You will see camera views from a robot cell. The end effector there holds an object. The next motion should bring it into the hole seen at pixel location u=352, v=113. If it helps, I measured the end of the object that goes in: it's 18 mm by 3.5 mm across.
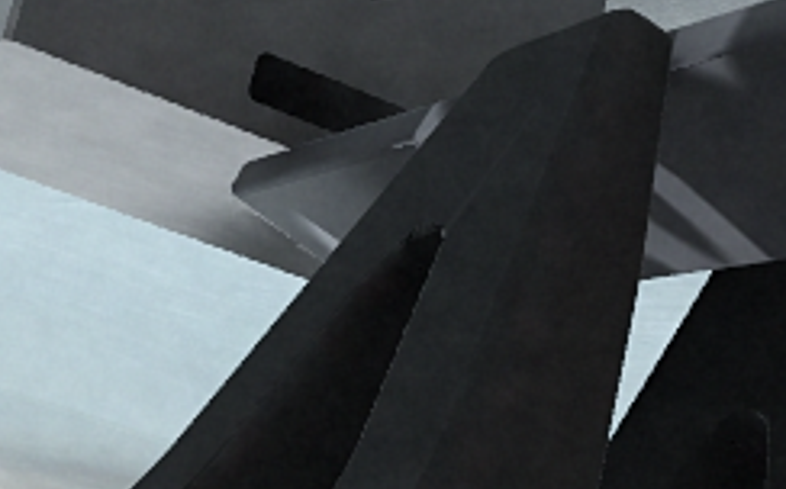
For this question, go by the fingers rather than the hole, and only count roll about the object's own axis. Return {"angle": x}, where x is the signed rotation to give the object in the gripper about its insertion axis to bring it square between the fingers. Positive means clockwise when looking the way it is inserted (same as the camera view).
{"angle": -6.4}
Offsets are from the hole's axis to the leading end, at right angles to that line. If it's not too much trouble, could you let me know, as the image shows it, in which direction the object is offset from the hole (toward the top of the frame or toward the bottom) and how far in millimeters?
Toward the bottom of the frame, 9.4 mm
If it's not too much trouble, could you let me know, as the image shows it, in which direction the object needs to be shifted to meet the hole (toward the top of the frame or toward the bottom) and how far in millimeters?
Toward the top of the frame, 9.4 mm
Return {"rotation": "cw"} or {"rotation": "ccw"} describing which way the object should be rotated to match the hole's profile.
{"rotation": "ccw"}
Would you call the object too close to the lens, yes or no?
Yes
